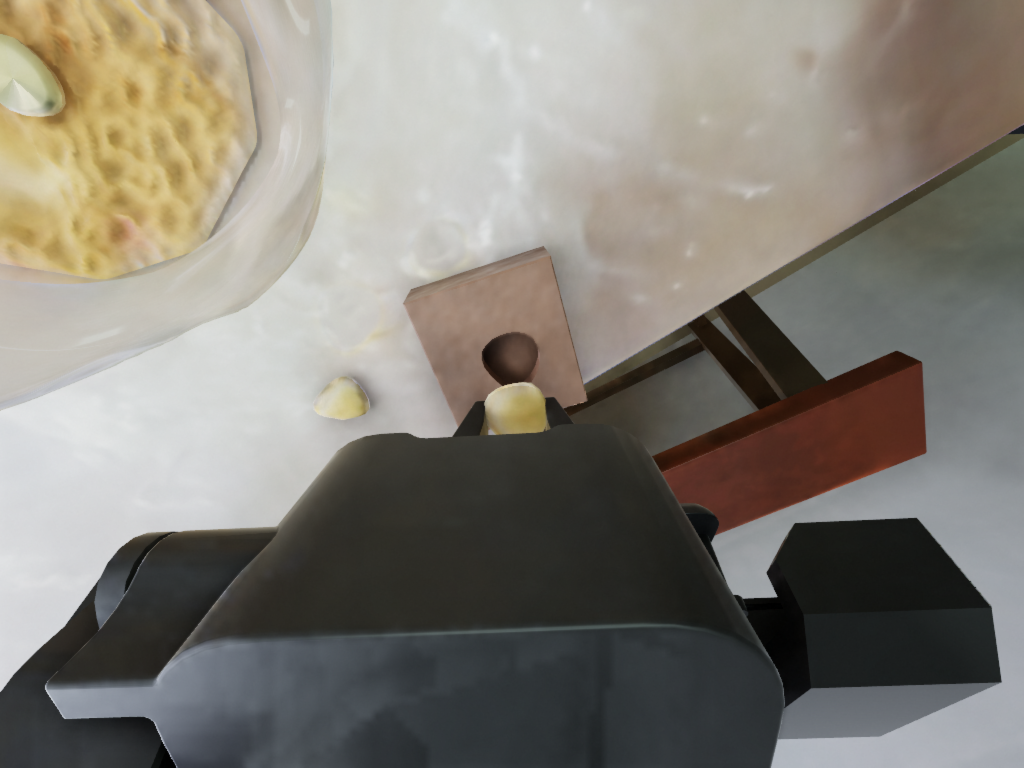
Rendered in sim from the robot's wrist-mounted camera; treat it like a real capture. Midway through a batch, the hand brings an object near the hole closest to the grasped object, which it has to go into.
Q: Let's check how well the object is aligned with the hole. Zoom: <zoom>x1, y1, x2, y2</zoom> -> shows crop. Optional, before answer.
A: <zoom>430, 290, 590, 450</zoom>
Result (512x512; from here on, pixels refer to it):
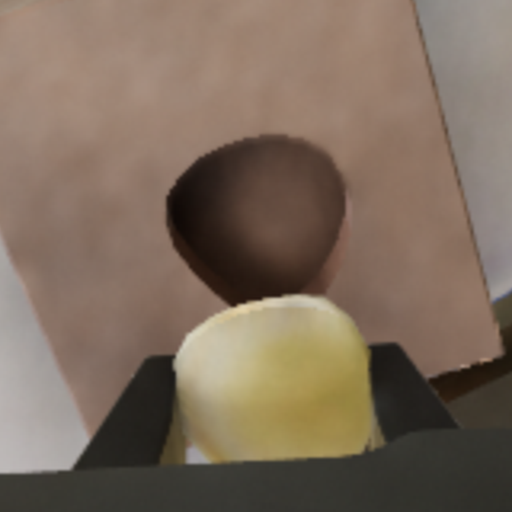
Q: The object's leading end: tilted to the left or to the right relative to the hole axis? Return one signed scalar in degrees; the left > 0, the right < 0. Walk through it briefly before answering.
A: Leading end at (282, 377)
10 mm back along its center line: (284, 425)
If it were straight, that would be at (289, 420)
The difference has a component of 5.1 px to the left
At about 8.38 px/mm, that's 5.1 / 8.38 = 0.6 mm
Its back end leans asin(0.6 / 10) = 3° that way, so its leading end points to the right
So: -3
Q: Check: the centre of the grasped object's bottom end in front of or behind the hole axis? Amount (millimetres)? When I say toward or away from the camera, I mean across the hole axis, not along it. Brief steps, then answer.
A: Leading end at (282, 377), hole at (265, 231)
Gap along the axis ≈ 32.7 mm
Pushed straight in, it lands at (265, 263)
Its miss has a component of 31.8 px away from the viewer
Scale that way ≈ 6.17 px/mm
Offset = 31.8 / 6.17 = 5.2 mm
So: behind, 5.2 mm
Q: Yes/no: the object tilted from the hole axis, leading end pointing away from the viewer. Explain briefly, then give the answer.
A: If it were straight, the object would be seen about 31° from end-on
It's seen about 35° from end-on
Its back end leans 35 - 31 = 4° away from the viewer, so its leading end points toward the viewer
So: no
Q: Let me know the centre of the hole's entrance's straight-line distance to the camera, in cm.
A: 19.7 cm
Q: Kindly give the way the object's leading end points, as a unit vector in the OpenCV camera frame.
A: [-0.01, -0.52, 0.85]
